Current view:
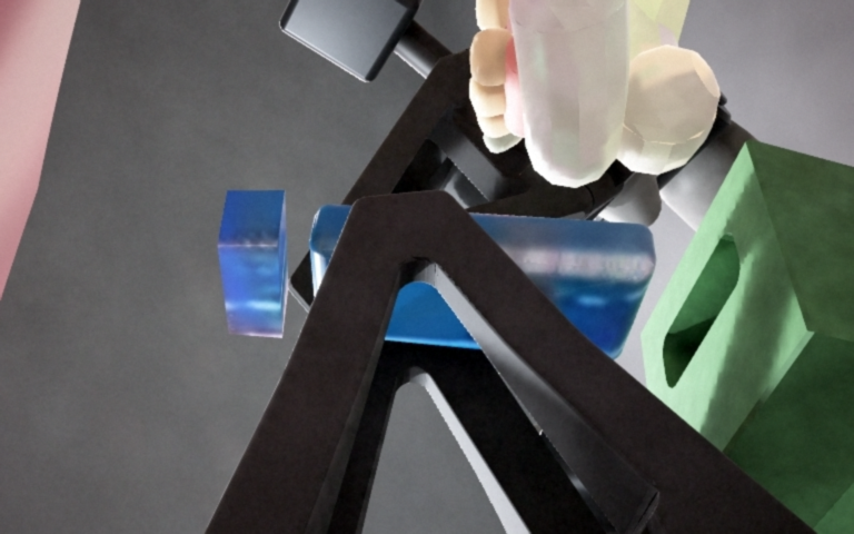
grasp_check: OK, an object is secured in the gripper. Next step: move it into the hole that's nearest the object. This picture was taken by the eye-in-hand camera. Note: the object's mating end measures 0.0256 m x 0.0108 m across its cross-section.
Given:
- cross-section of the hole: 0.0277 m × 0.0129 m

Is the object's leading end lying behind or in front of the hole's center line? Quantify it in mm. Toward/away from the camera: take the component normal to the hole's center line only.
1.8 mm in front
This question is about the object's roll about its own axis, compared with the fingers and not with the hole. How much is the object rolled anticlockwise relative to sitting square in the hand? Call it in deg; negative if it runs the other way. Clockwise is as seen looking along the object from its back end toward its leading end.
6
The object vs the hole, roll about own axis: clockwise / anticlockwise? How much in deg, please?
8 deg clockwise
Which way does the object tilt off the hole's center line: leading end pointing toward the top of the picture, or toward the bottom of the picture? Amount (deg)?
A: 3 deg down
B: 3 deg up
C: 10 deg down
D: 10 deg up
D
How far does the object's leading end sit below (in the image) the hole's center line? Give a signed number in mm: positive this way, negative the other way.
-0.3
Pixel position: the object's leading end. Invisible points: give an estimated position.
(638, 294)
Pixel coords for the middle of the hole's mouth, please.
(698, 312)
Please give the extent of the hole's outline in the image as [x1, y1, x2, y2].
[662, 233, 739, 387]
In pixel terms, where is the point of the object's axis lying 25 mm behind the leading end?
(482, 283)
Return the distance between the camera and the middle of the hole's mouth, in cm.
15.6 cm
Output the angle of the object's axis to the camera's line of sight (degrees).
73
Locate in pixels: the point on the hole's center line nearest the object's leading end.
(634, 296)
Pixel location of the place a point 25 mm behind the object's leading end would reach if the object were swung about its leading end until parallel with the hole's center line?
(487, 256)
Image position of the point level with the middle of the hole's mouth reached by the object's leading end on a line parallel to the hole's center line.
(702, 310)
